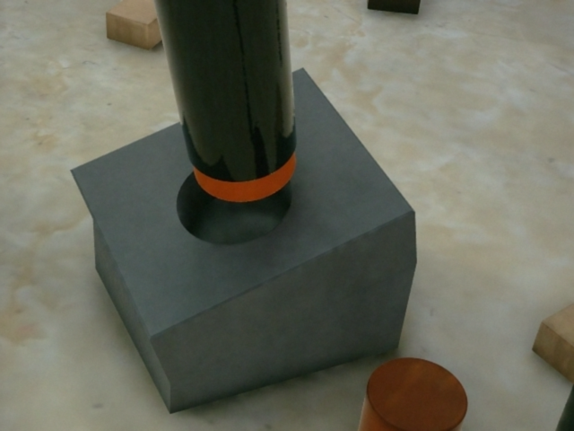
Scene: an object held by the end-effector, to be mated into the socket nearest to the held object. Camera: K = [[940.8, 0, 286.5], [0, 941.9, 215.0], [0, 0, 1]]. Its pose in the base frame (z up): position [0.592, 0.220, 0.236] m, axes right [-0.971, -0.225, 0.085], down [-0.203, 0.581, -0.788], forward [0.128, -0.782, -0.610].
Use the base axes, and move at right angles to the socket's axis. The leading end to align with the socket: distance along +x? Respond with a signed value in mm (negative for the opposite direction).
5.0
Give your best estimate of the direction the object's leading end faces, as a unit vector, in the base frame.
[-0.12, -0.19, -0.98]
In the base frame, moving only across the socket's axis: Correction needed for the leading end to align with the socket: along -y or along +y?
+y
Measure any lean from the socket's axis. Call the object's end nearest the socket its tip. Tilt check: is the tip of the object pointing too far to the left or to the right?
left
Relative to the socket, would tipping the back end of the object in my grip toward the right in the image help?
No
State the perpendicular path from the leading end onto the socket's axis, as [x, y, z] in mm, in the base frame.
[5.0, 2.5, -1.5]
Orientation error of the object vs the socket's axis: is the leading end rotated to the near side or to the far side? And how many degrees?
Near side, 4 degrees
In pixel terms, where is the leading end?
(245, 167)
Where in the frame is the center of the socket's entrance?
(234, 197)
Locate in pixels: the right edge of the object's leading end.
(294, 157)
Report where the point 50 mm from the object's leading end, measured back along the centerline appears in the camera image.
(225, 33)
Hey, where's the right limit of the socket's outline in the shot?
(290, 182)
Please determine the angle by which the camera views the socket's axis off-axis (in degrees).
41 degrees
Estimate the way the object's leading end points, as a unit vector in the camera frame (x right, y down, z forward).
[0.07, 0.68, 0.73]
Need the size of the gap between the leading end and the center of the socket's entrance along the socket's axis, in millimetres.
12.1 mm
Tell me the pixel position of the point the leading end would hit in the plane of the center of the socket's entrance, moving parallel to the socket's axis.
(251, 191)
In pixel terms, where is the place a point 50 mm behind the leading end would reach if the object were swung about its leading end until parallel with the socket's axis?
(214, 44)
